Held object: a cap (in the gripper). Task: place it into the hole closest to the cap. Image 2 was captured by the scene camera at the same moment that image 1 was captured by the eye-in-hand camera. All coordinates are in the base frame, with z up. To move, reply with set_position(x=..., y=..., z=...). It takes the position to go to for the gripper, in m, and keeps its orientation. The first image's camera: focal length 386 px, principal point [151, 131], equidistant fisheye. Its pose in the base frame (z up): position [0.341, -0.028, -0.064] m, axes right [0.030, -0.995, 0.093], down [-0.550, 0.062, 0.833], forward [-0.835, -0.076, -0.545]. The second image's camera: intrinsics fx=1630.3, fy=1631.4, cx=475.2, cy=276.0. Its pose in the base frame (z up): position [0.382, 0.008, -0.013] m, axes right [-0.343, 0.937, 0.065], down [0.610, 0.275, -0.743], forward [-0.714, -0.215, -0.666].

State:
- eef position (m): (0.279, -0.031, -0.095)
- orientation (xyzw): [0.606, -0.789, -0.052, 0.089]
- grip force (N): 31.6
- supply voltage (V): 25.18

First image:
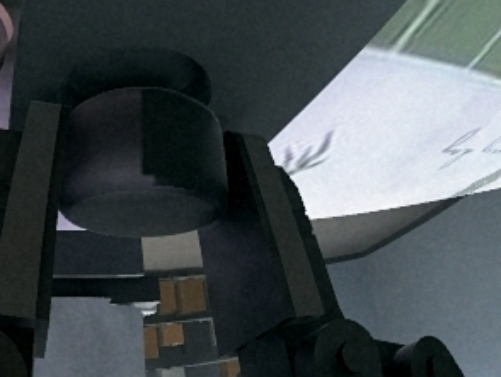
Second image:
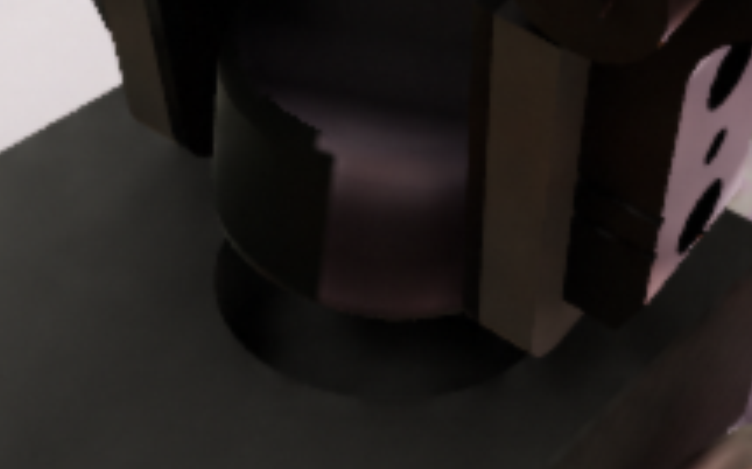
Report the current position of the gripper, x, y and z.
(0.279, -0.031, -0.095)
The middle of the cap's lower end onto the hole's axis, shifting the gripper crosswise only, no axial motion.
set_position(x=0.279, y=-0.030, z=-0.095)
